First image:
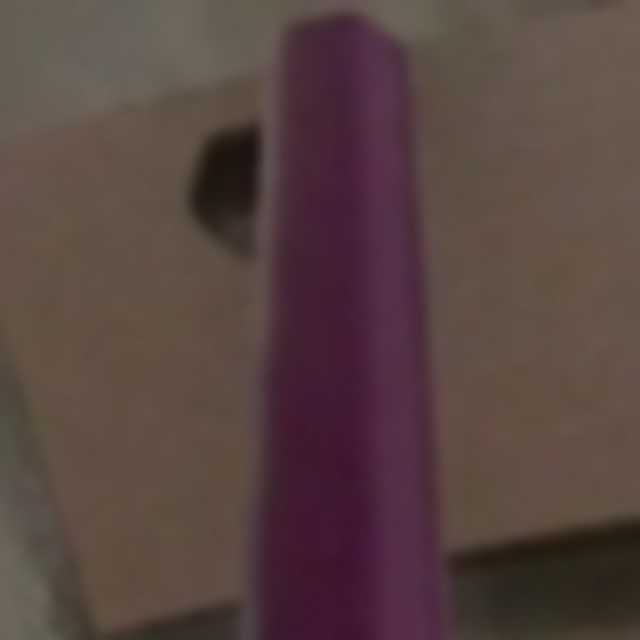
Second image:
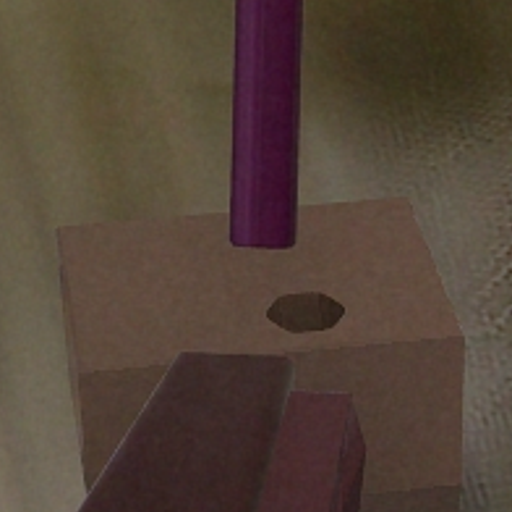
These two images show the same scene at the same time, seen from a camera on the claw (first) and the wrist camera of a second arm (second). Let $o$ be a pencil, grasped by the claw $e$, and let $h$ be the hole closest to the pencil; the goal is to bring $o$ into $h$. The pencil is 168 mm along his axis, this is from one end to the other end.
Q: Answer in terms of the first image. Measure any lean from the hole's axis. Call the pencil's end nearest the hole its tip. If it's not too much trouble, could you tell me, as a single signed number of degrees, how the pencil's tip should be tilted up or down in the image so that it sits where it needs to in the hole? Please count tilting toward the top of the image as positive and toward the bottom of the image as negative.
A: -26°

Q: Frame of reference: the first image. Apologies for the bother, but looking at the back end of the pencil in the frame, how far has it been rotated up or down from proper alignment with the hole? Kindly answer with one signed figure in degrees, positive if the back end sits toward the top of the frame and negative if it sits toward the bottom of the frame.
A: -26°

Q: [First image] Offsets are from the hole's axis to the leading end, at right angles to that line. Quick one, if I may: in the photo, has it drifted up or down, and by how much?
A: Up, 8 mm

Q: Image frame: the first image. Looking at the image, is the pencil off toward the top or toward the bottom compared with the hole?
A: It's off toward the top of the image.

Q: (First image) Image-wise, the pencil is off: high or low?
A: High

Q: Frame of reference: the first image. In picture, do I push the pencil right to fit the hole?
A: No

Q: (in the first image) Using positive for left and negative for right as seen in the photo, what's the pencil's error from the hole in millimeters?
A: -4 mm
